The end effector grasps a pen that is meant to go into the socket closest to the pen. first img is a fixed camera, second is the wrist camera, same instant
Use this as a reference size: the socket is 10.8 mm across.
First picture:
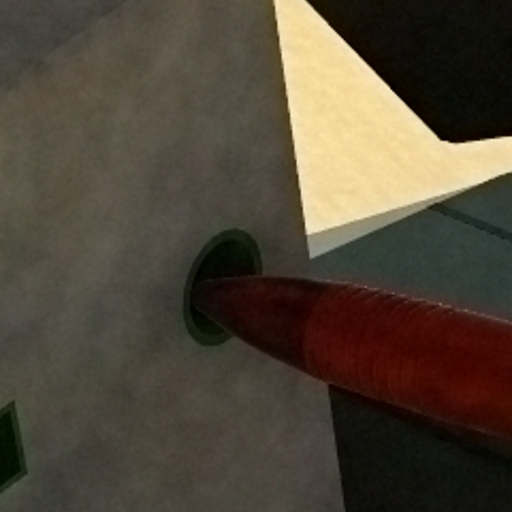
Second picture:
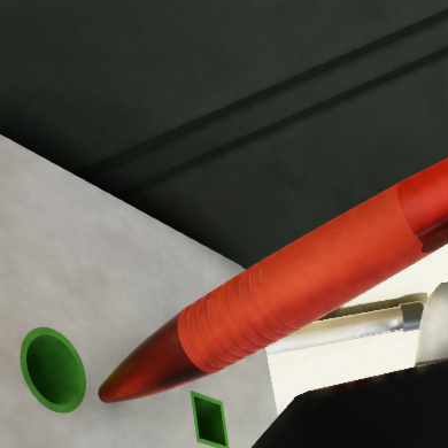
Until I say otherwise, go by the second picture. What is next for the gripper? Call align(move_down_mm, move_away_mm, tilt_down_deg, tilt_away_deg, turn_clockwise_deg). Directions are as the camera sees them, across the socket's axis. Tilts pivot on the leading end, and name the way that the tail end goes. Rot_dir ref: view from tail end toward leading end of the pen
align(-6.8, -3.5, 1, 3, 0)
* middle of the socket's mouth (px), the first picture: [222, 287]
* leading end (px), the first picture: [198, 293]
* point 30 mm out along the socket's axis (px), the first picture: [439, 362]
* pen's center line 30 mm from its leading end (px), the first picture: [427, 357]
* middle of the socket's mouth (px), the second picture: [54, 369]
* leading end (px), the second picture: [104, 395]
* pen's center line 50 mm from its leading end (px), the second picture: [384, 235]
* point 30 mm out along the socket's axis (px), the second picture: [230, 274]
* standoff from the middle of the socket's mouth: 3 mm
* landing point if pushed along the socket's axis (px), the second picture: [87, 403]
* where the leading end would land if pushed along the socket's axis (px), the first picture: [178, 286]
